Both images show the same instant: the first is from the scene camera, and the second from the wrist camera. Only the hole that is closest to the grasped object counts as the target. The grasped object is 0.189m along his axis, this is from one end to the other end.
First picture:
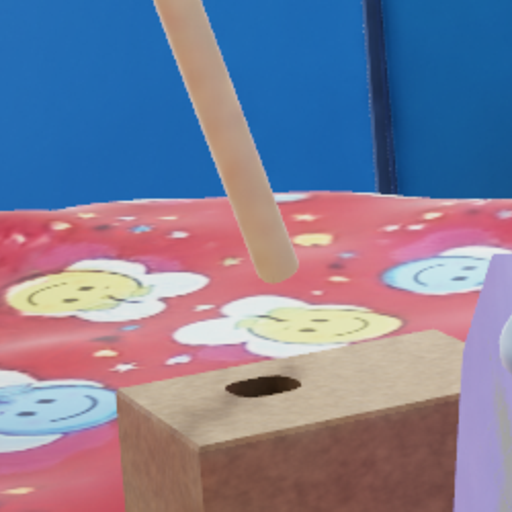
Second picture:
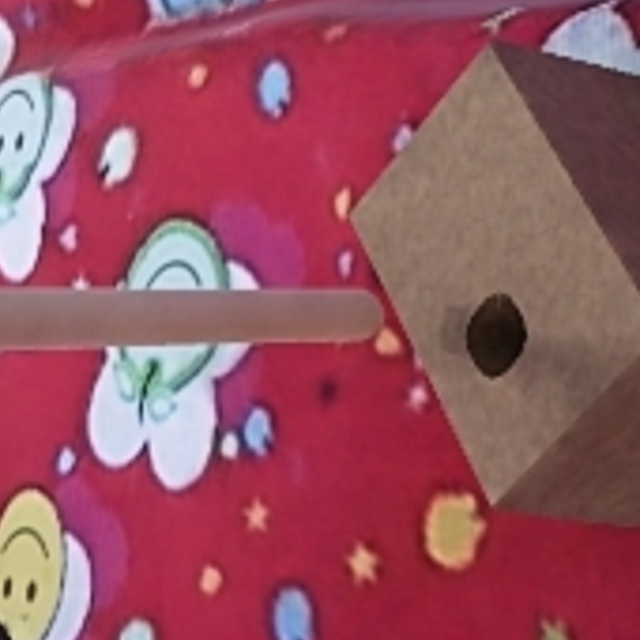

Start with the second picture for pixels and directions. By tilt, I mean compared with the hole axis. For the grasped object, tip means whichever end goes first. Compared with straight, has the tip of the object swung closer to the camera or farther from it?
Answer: farther
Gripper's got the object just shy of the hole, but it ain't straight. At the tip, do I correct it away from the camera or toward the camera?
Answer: Toward
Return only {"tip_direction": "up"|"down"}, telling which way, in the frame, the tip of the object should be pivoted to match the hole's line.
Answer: {"tip_direction": "down"}
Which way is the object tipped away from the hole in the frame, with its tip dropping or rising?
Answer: rising
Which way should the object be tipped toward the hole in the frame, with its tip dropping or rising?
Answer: dropping
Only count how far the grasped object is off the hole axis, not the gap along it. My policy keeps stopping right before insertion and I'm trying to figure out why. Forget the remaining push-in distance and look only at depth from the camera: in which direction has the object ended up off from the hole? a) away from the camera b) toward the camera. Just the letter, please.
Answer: a
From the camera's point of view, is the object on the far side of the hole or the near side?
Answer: The far side
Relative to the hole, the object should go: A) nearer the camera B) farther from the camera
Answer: A
